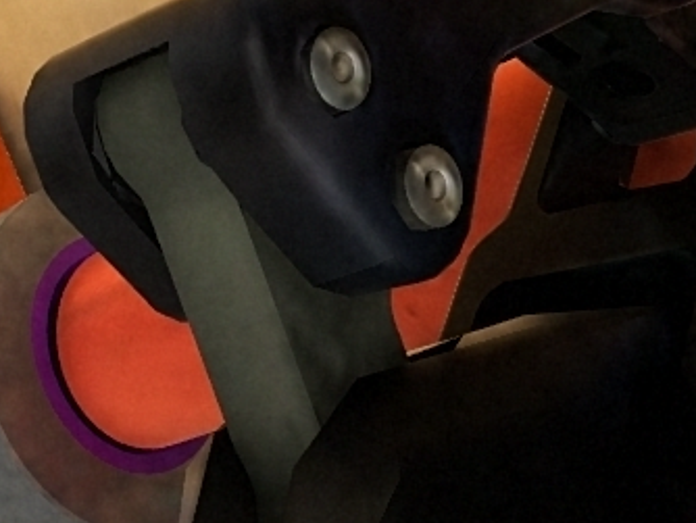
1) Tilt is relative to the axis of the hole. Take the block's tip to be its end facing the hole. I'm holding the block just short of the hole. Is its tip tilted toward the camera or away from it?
Away from the camera.

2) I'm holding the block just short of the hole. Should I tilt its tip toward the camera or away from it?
Toward the camera.

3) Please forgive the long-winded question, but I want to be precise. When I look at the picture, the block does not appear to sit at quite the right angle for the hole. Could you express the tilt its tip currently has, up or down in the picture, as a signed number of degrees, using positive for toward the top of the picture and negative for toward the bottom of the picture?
+3°

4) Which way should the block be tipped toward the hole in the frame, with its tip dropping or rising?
dropping
